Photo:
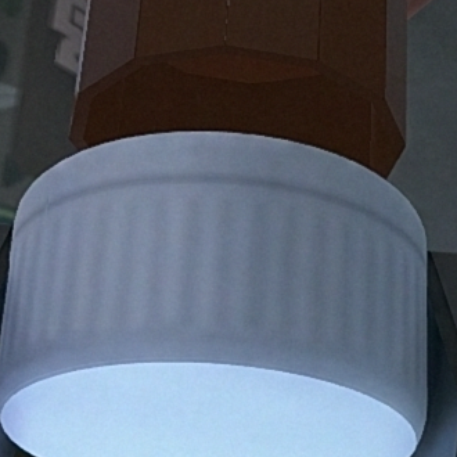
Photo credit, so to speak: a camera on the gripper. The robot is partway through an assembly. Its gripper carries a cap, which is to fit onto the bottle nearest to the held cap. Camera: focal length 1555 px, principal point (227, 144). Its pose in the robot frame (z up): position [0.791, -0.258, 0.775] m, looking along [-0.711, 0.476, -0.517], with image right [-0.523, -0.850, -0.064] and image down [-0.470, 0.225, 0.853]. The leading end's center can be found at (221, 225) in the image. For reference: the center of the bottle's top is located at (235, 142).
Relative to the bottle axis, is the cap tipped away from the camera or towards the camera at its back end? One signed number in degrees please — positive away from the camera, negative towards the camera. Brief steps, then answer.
If it were straight, the cap would be seen about 62° from end-on
It's seen about 64° from end-on
Its back end leans 64 - 62 = 2° away from the camera, so its leading end points towards the camera
Final answer: 2

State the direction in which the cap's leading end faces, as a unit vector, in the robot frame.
[0.04, -0.02, -1.00]

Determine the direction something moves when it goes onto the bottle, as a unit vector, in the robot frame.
[0.00, 0.00, -1.00]

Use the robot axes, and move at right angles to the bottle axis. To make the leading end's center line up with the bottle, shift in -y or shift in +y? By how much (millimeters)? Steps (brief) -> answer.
Move right ≈ 0.8 mm, along [-0.55, -0.83, 0.00]
Move away from the camera ≈ 0.2 mm, along [-0.83, 0.55, 0.00]
y: 0.8 × -0.83 + 0.2 × 0.55 = -0.6 mm
Final answer: -y, 0.6 mm

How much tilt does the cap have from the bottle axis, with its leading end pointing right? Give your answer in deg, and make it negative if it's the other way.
-1

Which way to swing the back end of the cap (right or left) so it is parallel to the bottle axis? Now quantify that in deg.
left, 1°

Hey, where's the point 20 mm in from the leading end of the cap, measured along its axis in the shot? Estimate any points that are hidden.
(208, 427)

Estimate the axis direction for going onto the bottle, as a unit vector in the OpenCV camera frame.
[0.06, -0.85, 0.52]

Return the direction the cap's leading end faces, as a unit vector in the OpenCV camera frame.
[0.05, -0.88, 0.48]

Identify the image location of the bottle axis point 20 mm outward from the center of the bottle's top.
(222, 328)

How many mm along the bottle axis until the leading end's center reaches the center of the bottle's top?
9.4 mm

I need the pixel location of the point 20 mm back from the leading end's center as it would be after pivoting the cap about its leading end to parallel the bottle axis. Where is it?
(206, 424)

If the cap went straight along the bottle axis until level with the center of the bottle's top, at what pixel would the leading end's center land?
(227, 140)
